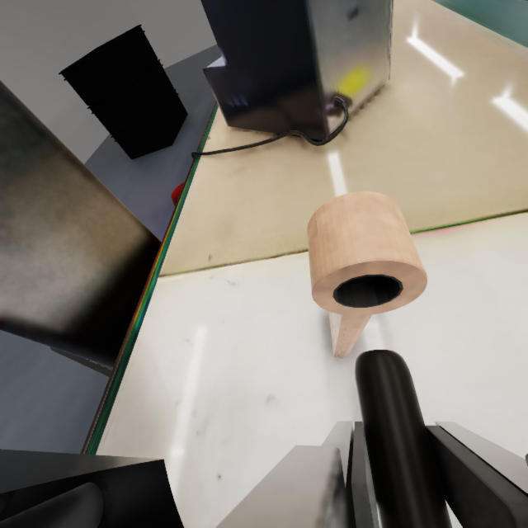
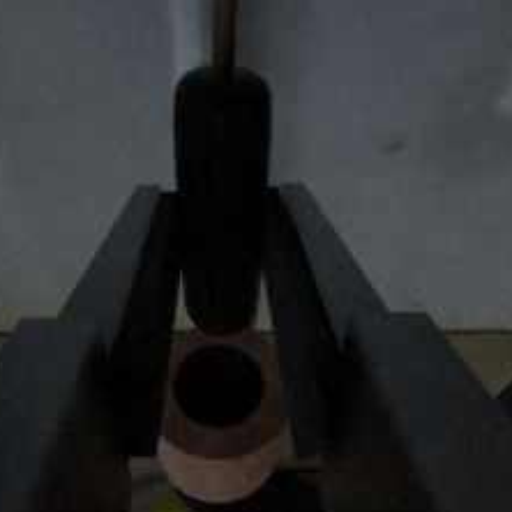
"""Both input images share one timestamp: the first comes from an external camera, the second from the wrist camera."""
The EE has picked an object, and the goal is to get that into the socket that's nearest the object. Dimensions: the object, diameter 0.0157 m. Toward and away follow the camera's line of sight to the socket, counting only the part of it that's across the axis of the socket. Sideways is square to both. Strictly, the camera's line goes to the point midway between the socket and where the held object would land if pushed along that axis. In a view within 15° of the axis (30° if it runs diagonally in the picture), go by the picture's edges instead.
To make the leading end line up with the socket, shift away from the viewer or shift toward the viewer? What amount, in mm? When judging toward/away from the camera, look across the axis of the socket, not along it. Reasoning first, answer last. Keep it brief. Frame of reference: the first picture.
The first picture: leading end at [377, 354], socket at [366, 292]
The second picture: leading end at [220, 315], socket at [218, 383]
Let g be the gap along the axis, d the offset away from the first picture's camera, and s the offset to the right in the first picture
s ≈ -0.9 mm
In the first picture it looks 19.5 mm out along the axis: 0.88 g + 0.48 d = 19.5
In the second picture it looks 14.7 mm out along the axis: 0.48 g + 0.88 d - 0.07 s = 14.7
Solving: g = 18.6 mm, d = 6.5 mm
Final answer: 6.5 mm toward

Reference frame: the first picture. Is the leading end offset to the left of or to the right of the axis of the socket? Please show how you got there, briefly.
Leading end at [377, 354], socket at [366, 292]
Gap along the axis ≈ 18.5 mm
Pushed straight in, it lands at [365, 302]
Its miss has a component of 2.9 px to the left
Scale that way ≈ 3.05 px/mm
Offset = 2.9 / 3.05 = 1.0 mm
Final answer: Left
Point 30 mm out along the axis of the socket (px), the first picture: [388, 389]
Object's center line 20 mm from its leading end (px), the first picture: [393, 429]
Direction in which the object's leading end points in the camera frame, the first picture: [0.06, -0.78, 0.62]
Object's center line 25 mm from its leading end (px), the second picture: [221, 234]
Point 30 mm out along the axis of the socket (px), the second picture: [219, 307]
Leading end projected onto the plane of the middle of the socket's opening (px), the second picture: [220, 359]

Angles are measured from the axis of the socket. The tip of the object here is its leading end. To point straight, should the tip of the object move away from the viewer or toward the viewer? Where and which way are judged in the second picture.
toward

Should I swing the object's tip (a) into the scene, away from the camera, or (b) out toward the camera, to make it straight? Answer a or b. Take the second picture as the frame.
b
